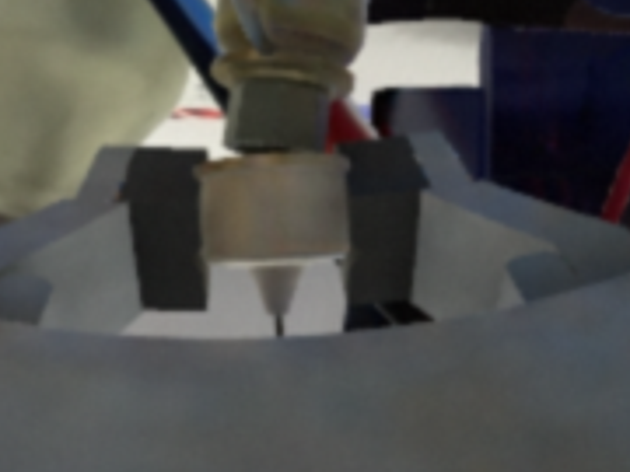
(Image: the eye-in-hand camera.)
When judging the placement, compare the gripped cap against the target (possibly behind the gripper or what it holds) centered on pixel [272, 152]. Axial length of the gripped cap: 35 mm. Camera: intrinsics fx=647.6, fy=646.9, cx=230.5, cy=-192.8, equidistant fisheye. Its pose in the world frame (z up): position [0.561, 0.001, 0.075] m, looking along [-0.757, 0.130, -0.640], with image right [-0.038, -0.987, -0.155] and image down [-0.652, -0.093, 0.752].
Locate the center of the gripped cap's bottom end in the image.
(271, 167)

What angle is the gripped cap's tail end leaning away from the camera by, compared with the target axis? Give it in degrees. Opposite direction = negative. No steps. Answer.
-1

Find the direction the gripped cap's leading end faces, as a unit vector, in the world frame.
[-0.02, 0.18, -0.98]

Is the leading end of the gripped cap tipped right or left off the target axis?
Left

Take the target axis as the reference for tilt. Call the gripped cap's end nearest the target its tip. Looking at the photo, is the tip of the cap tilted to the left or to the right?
To the left.

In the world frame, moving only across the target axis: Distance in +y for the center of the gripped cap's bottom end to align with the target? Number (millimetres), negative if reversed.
0.1

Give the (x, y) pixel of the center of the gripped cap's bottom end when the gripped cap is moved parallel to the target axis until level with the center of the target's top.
(274, 147)

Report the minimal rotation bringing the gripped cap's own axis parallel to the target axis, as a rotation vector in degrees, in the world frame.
[-10, -1, 0]

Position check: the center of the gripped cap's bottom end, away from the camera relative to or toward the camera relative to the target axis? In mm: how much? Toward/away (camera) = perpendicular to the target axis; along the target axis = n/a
Hard to tell from this view: somewhere between 10.0 mm toward and 2.0 mm away. A closer look or another angle would help.

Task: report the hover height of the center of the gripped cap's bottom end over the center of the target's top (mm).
2.8 mm

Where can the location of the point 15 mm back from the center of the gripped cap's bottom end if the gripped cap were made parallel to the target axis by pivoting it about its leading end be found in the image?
(254, 281)

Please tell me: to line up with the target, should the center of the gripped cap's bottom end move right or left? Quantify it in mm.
Left, 0.1 mm

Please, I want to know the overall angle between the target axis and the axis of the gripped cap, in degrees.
10°
